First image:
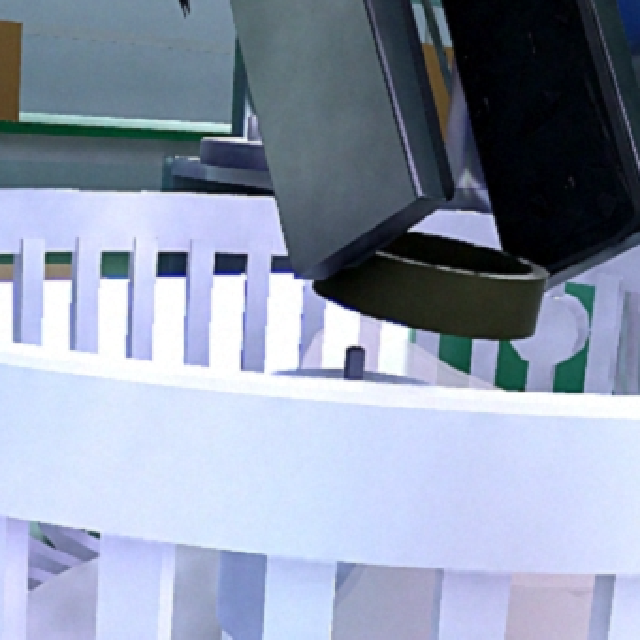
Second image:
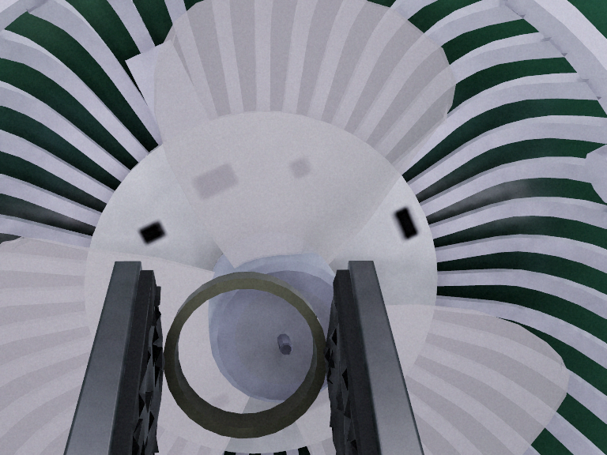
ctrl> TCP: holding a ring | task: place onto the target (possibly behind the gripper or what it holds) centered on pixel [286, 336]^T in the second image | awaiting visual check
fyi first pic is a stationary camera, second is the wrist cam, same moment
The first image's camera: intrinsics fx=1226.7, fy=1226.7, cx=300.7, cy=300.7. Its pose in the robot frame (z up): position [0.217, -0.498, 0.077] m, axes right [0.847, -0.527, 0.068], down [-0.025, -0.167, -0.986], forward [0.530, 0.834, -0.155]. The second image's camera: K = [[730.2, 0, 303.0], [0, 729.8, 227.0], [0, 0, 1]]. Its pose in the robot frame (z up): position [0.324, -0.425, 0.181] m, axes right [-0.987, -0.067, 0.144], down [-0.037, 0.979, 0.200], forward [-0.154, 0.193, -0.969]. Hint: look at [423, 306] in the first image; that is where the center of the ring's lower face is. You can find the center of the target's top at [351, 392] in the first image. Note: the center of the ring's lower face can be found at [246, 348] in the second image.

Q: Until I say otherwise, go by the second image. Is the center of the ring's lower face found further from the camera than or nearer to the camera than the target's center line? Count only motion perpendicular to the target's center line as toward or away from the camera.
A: Nearer
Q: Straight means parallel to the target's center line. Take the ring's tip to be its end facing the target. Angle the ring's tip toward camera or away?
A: toward
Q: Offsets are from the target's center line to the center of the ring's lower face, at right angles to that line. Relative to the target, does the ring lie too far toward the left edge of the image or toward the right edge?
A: It lies too far toward the left edge.
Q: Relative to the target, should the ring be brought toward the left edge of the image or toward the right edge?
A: It should be brought toward the right edge.
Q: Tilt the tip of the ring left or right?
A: Left
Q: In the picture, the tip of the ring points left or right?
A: right
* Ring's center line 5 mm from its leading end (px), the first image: [431, 268]
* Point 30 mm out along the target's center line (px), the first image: [370, 151]
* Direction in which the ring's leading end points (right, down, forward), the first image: [-0.18, 0.96, 0.20]
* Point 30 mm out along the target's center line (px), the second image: [308, 400]
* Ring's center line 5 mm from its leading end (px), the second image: [246, 355]
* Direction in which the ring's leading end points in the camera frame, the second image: [-0.08, -0.09, 0.99]
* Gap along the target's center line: 10.9 mm
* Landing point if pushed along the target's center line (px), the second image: [242, 328]
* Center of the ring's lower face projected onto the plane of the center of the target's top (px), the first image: [416, 390]
